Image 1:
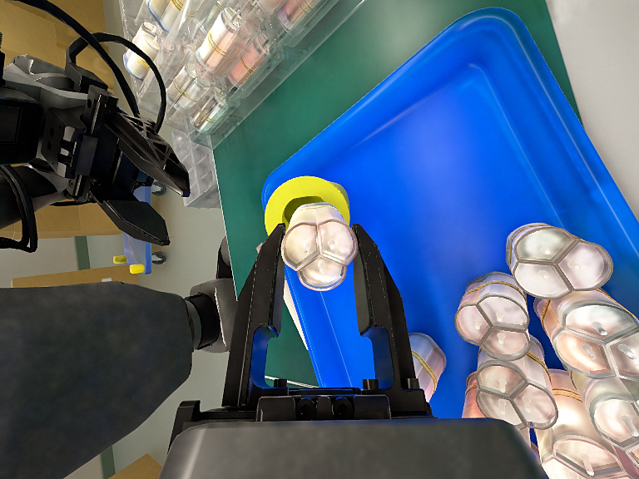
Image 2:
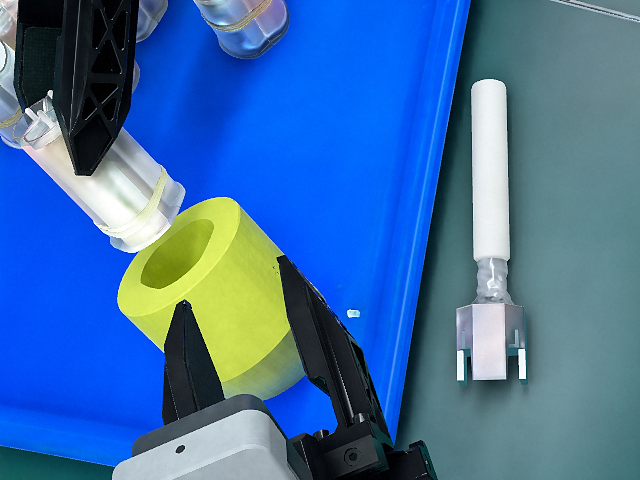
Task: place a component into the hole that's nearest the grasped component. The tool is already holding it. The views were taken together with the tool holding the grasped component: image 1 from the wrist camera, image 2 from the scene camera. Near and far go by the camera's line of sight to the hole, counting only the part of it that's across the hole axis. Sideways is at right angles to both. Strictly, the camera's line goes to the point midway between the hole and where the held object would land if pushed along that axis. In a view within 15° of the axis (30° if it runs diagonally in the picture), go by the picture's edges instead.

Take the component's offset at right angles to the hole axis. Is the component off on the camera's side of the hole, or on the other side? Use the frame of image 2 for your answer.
the other side
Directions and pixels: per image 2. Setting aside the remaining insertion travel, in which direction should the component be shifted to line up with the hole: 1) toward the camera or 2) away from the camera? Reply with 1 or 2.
1
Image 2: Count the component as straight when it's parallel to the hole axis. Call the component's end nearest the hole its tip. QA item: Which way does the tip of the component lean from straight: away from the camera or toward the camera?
The tip leans 4° away from the camera.
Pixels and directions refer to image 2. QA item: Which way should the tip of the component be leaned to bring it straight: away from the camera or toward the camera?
The tip should be leaned 4° toward the camera.
